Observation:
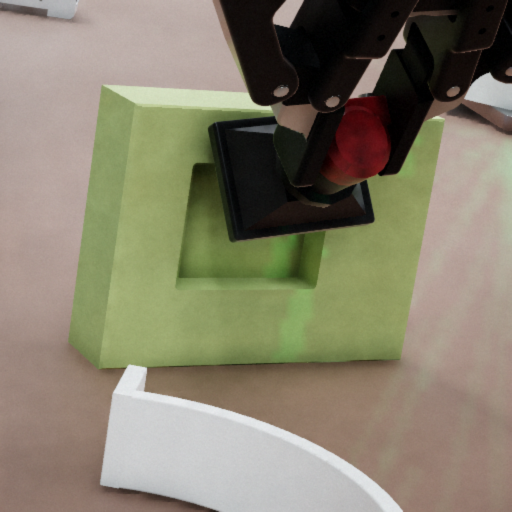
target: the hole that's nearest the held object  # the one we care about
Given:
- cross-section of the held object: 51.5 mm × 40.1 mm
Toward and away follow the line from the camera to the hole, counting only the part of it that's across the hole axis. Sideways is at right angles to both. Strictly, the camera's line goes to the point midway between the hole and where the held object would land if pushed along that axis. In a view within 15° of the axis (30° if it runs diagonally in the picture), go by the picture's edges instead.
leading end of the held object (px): [287, 176]
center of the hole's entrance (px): [256, 228]
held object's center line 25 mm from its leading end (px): [317, 158]
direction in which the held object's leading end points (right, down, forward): [-0.37, 0.20, 0.91]
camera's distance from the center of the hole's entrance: 59.4 cm
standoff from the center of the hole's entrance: 13.3 mm
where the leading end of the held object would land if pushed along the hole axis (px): [268, 166]
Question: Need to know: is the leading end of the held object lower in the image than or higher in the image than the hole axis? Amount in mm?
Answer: 20.3 mm higher
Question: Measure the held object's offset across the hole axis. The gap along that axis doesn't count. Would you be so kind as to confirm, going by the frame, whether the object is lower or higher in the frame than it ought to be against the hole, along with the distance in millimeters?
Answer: Higher, 20.3 mm
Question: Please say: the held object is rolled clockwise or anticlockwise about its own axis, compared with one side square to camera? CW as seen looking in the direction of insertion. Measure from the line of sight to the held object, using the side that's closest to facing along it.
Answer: clockwise
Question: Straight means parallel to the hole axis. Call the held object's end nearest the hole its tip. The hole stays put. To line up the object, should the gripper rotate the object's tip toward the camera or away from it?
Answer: Rotate the tip 20° toward the camera.
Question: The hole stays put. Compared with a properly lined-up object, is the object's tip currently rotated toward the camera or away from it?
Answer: The tip is rotated 20° away from the camera.
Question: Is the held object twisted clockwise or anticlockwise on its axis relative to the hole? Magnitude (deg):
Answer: 8 degrees anticlockwise
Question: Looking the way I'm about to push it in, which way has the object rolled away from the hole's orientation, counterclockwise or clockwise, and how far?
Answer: Counterclockwise, 8°.
